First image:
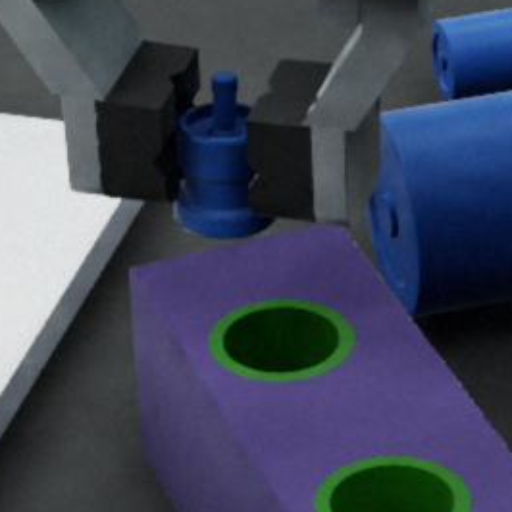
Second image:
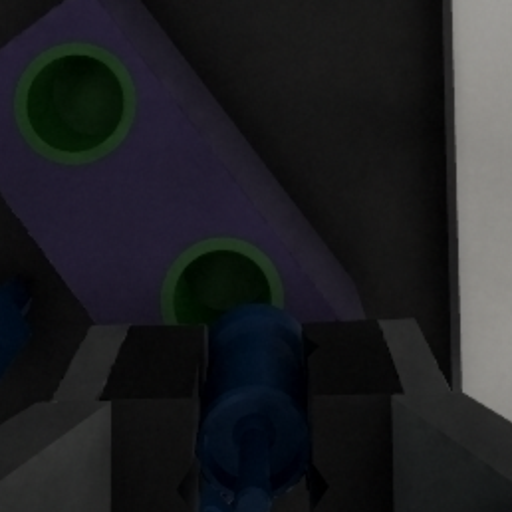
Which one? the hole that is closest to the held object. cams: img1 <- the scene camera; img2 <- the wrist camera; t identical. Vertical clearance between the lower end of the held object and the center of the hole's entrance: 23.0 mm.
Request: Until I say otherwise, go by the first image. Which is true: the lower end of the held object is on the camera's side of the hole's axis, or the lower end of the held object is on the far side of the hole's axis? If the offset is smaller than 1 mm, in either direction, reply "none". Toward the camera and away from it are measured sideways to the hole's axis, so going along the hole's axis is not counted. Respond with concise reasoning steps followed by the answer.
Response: The first image: leading end at (225, 217), hole at (281, 339)
The second image: leading end at (255, 353), hole at (222, 300)
Let g be the gap along the axis, d the offset away from the first image's camera, and s the offset to the right in the first image
s ≈ -7.2 mm
In the first image it looks 17.9 mm out along the axis: 0.83 g + 0.56 d = 17.9
In the second image it looks 5.7 mm out along the axis: 0.44 g + 0.8 d + 0.4 s = 5.7
Solving: g = 22.8 mm, d = -1.8 mm
So: camera's side
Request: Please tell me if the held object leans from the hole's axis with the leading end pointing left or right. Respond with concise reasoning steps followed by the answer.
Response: Leading end at (225, 217)
20 mm back along its center line: (224, 90)
If it were straight, that would be at (220, 96)
The difference has a component of 4.4 px right
At about 7.15 px/mm, that's 4.4 / 7.15 = 0.6 mm
Its tail end leans asin(0.6 / 20) = 2° that way, so its leading end points left
So: left
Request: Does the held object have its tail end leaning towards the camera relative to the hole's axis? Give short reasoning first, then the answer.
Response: If it were straight, the held object would be seen about 58° from end-on
It's seen about 63° from end-on
Its tail end leans 63 - 58 = 5° away from the camera, so its leading end points towards the camera
So: no
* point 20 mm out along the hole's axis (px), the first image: (276, 225)
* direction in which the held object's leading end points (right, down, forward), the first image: [0.00, 0.89, 0.46]
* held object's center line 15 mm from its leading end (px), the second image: (253, 445)
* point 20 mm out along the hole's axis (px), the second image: (212, 371)
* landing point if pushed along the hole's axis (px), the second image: (257, 275)
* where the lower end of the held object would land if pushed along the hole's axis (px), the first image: (232, 349)
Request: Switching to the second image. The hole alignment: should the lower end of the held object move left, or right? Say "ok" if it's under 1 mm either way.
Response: left
